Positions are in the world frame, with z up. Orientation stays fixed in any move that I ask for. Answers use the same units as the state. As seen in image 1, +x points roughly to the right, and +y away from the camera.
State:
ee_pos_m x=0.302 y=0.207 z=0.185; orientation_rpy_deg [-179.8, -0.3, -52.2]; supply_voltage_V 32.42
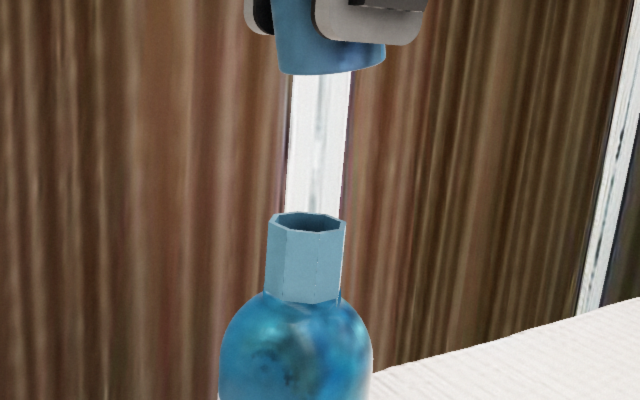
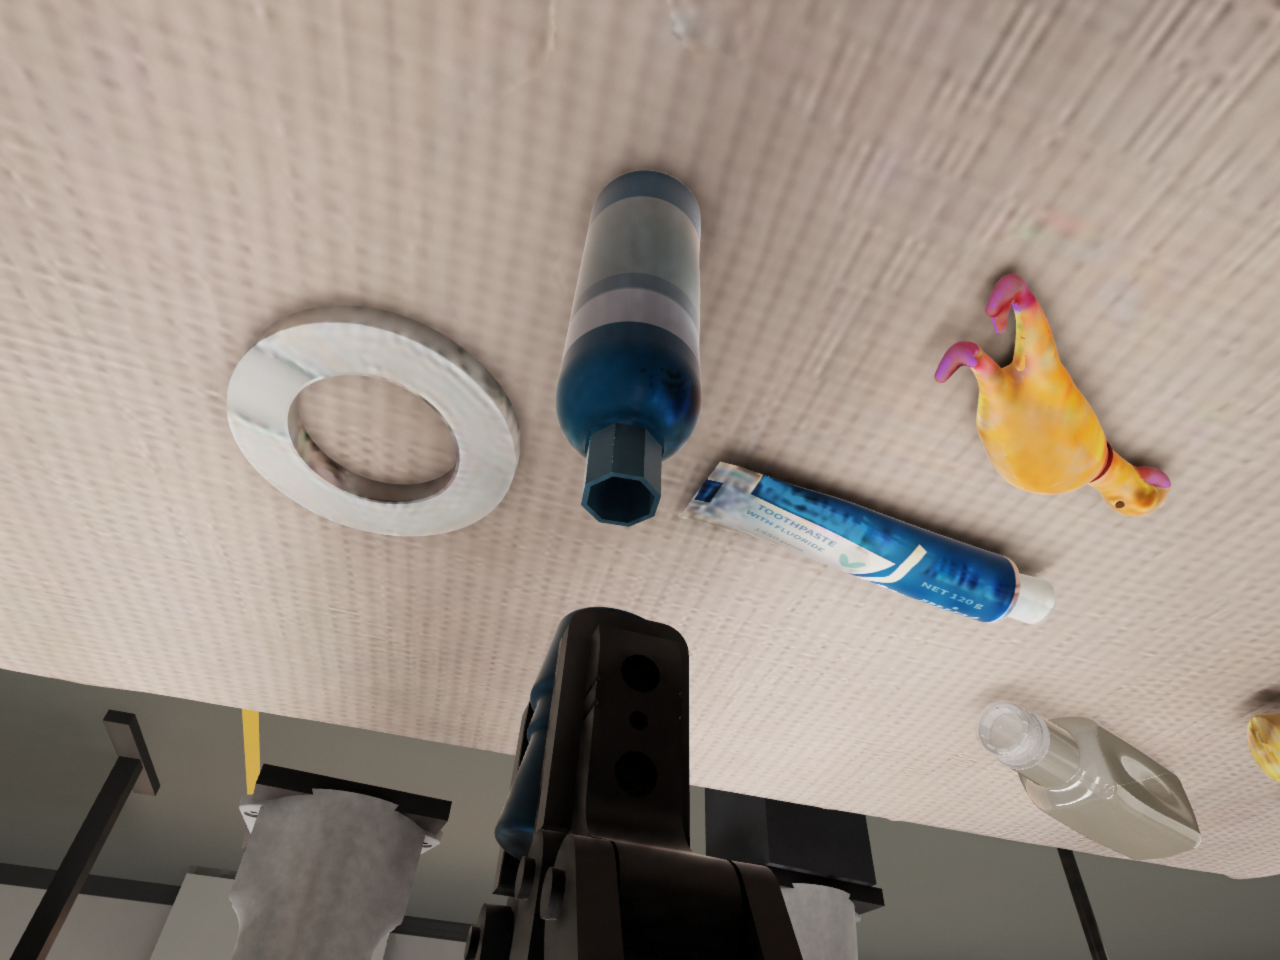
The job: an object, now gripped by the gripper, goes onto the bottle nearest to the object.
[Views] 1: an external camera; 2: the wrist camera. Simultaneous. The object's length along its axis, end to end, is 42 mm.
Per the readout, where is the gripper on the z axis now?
0.185 m

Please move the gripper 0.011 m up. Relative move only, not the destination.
x=0.000 y=0.000 z=0.011
